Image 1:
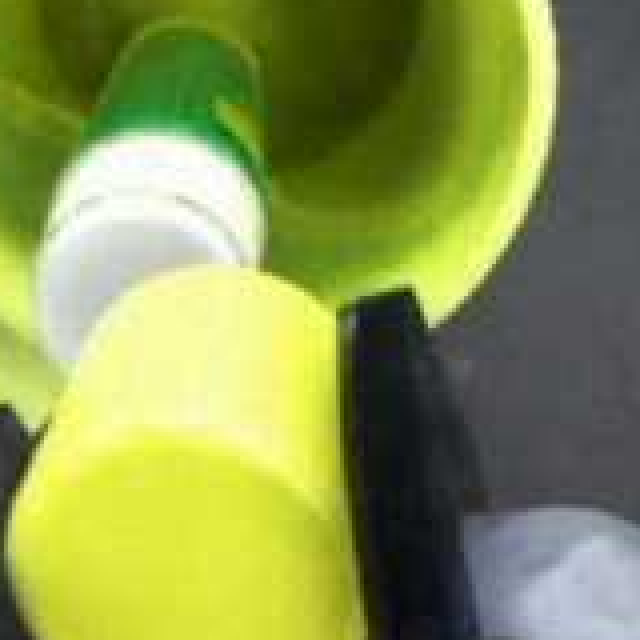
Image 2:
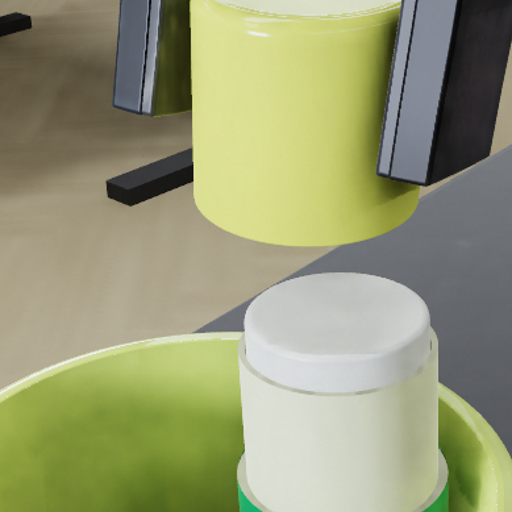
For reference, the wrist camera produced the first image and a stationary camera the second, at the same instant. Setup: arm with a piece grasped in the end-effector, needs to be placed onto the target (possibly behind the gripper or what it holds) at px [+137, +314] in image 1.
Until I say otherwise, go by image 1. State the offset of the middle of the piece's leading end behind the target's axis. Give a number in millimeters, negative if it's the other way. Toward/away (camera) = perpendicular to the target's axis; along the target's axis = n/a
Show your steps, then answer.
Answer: Image 1: leading end at (222, 401), target at (137, 314)
Image 2: leading end at (305, 193), target at (336, 311)
Let g be the gap along the axis, d the offset away from image 1's camera, and s the offset to the right in image 1
s ≈ 10.4 mm
In image 1 it looks 6.8 mm out along the axis: 0.44 g + 0.89 d - 0.08 s = 6.8
In image 2 it looks 16.2 mm out along the axis: 0.88 g + 0.25 d + 0.4 s = 16.2
Solving: g = 13.1 mm, d = 2.1 mm
Answer: 2.1
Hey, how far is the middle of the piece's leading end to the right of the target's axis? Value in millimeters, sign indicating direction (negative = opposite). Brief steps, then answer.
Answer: Leading end at (222, 401), target at (137, 314)
Gap along the axis ≈ 13.0 mm
Pushed straight on, it lands at (225, 343)
Its miss has a component of 91.4 px to the right
Scale that way ≈ 8.75 px/mm
Offset = 91.4 / 8.75 = 10.4 mm
Answer: 10.4
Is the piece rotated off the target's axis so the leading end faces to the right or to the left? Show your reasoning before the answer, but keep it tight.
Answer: Leading end at (222, 401)
20 mm back along its center line: (198, 516)
If it were straight, that would be at (216, 517)
The difference has a component of 18.2 px to the left
At about 11.5 px/mm, that's 18.2 / 11.5 = 1.6 mm
Its tail end leans asin(1.6 / 20) = 5° that way, so its leading end points to the right
Answer: right
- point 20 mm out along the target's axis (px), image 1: (117, 402)
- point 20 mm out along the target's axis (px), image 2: (332, 172)
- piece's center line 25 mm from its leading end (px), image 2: (308, 19)
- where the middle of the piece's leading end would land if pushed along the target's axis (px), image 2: (308, 278)
